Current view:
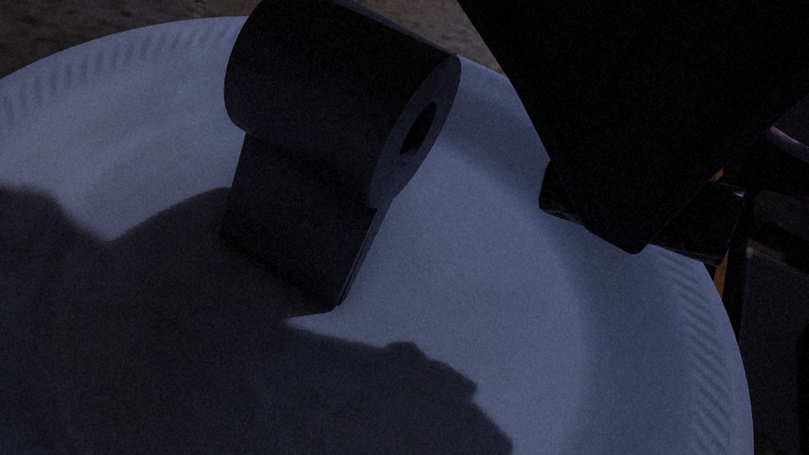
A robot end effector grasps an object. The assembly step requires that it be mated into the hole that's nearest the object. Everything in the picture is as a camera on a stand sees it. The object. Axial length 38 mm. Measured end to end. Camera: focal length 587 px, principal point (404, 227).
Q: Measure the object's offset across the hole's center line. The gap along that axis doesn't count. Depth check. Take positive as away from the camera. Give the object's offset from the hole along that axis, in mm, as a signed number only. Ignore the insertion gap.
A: +2.8
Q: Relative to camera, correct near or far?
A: Near
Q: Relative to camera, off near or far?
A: Far
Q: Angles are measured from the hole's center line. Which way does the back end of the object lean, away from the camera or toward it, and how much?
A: Toward the camera, 13 degrees.
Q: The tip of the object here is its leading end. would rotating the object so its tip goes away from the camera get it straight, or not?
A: no
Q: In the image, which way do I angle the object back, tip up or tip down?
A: Tip up
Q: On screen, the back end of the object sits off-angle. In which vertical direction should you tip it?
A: Down
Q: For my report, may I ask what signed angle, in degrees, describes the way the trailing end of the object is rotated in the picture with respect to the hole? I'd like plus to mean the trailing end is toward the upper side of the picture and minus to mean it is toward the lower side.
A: +13°
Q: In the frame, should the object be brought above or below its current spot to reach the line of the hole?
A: Below
